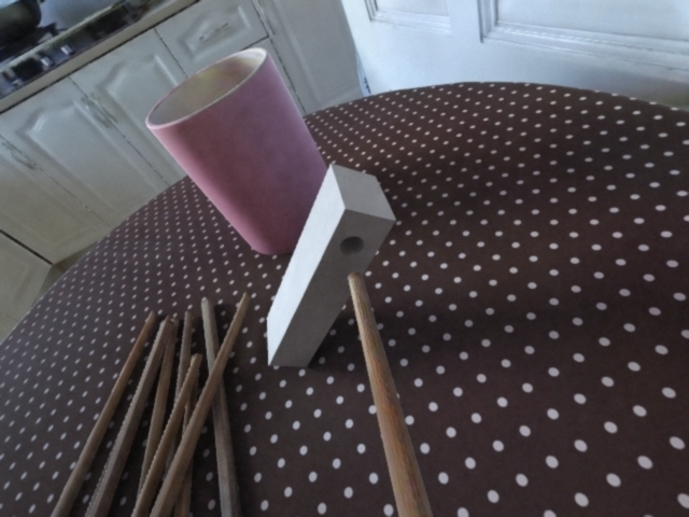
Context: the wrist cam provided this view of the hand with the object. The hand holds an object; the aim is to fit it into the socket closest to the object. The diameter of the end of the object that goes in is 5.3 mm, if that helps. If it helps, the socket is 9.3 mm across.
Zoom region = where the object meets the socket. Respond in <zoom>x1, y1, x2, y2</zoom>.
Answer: <zoom>290, 180, 430, 320</zoom>
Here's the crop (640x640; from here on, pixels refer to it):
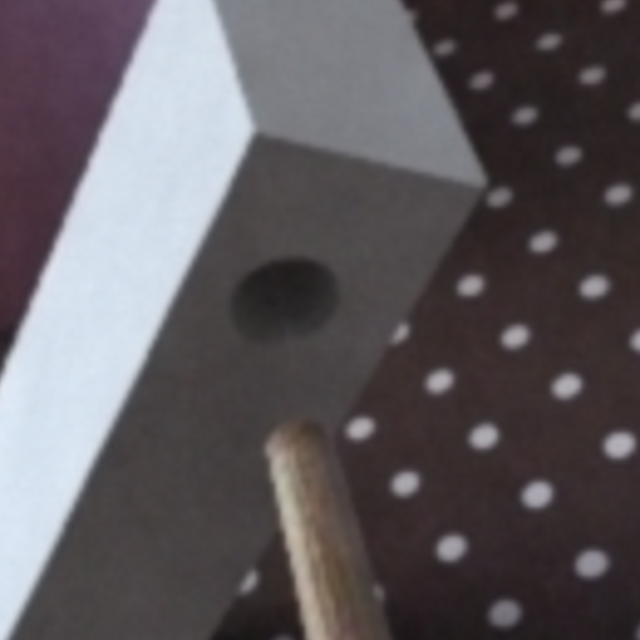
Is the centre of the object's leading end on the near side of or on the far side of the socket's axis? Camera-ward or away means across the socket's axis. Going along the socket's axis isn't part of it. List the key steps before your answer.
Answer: Leading end at (298, 439), socket at (285, 301)
Gap along the axis ≈ 16.3 mm
Pushed straight in, it lands at (256, 293)
Its miss has a component of 16.3 px to the near side
Scale that way ≈ 8.93 px/mm
Offset = 16.3 / 8.93 = 1.8 mm
Final answer: near side
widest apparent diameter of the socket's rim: 113 px
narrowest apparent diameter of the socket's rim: 82 px
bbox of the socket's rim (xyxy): [228, 257, 340, 343]
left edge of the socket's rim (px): (229, 318)
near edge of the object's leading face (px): (291, 417)
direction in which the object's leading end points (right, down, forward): [-0.17, -0.69, 0.71]
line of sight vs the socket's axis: 44 deg
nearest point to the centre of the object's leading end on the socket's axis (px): (329, 446)
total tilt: 1 deg
